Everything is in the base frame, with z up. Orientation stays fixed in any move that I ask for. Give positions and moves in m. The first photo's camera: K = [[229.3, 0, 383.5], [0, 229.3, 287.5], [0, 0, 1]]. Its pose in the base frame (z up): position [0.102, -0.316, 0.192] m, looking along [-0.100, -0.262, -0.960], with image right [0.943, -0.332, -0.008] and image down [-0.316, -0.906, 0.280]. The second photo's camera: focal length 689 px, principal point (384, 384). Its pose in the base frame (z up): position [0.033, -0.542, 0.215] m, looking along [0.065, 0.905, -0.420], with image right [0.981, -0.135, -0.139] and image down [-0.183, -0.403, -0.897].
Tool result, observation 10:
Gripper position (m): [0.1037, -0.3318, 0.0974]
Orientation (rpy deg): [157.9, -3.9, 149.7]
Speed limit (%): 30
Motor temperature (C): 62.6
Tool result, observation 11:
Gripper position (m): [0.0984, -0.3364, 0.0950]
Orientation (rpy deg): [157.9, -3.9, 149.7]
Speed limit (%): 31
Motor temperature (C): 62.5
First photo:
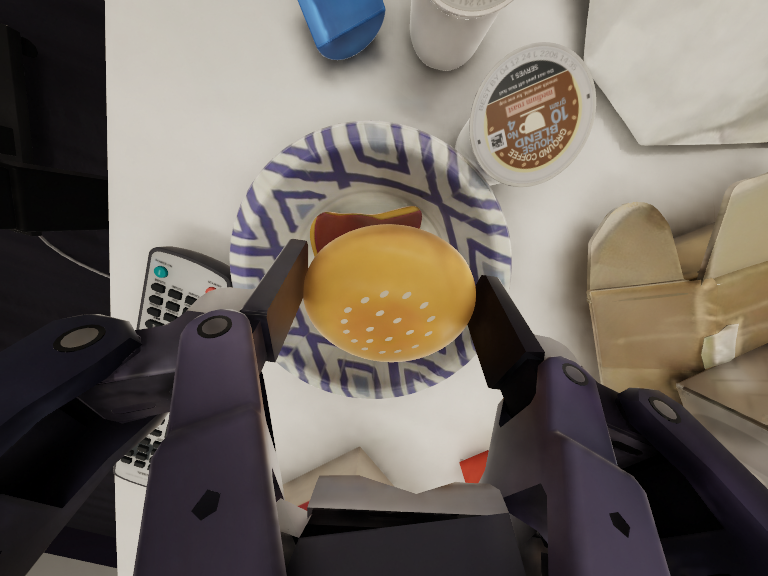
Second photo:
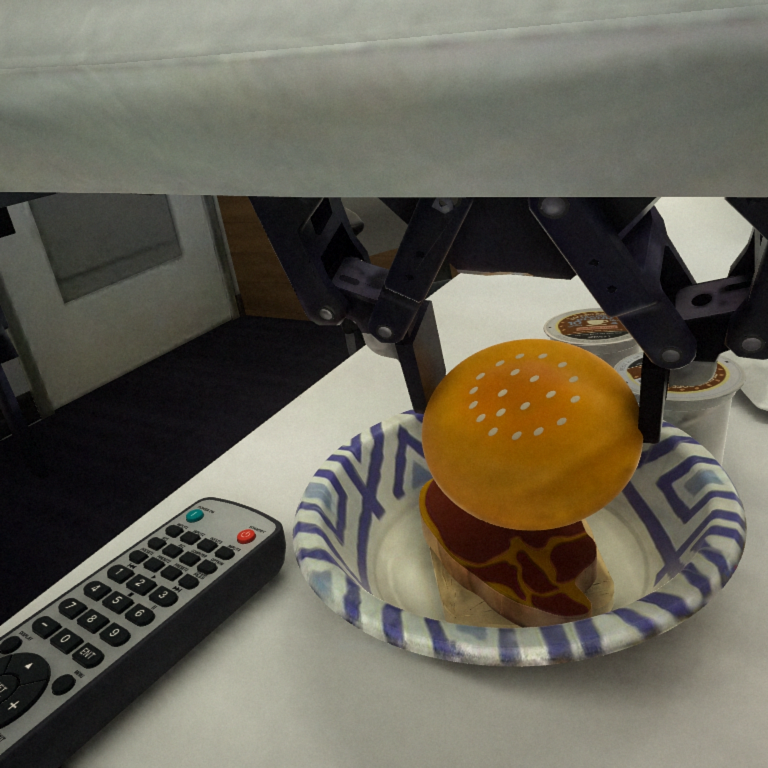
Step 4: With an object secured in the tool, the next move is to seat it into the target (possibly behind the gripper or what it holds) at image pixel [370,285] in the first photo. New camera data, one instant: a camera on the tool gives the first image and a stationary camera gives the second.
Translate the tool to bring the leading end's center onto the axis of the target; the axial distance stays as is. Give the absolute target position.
[0.0897, -0.3330, 0.0950]
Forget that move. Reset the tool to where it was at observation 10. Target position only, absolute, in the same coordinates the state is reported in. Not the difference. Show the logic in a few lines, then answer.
Now at [0.0984, -0.3364, 0.0950]
Move by [0.0053, 0.0046, 0.0024]
x: 0.0984 + 0.0053 = 0.1037
y: -0.3364 + 0.0046 = -0.3318
z: 0.0950 + 0.0024 = 0.0974
So: [0.1037, -0.3318, 0.0974]
